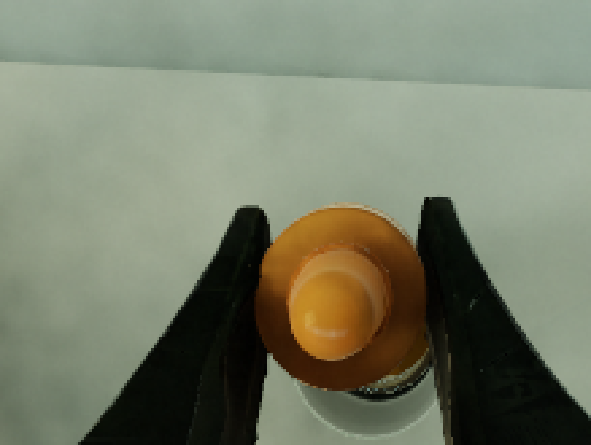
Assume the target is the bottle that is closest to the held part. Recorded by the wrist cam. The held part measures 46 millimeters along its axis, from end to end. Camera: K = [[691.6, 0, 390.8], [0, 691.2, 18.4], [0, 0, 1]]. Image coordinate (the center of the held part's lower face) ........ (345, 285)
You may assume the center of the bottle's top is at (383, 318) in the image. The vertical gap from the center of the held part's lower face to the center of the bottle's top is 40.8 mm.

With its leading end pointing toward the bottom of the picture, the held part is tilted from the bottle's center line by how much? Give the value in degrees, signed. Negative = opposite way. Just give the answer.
-14
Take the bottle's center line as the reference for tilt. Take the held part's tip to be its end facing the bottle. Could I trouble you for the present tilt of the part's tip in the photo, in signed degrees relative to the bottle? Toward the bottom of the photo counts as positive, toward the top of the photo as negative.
-14°
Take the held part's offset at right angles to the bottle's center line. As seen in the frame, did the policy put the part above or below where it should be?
Above
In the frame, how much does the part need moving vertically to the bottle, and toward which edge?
1.7 mm, toward the bottom edge
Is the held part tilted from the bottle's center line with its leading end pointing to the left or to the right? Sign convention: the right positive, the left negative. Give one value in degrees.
2
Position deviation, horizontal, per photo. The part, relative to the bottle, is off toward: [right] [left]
Left
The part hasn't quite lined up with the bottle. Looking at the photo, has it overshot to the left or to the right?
It has overshot to the left.
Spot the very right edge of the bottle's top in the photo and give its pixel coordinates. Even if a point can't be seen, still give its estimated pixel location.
(434, 318)
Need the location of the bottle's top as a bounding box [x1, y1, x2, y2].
[332, 265, 433, 375]
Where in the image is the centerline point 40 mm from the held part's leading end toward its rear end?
(335, 315)
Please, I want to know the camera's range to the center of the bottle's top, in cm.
18.8 cm
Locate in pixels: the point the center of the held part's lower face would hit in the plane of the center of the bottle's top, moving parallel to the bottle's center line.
(343, 310)
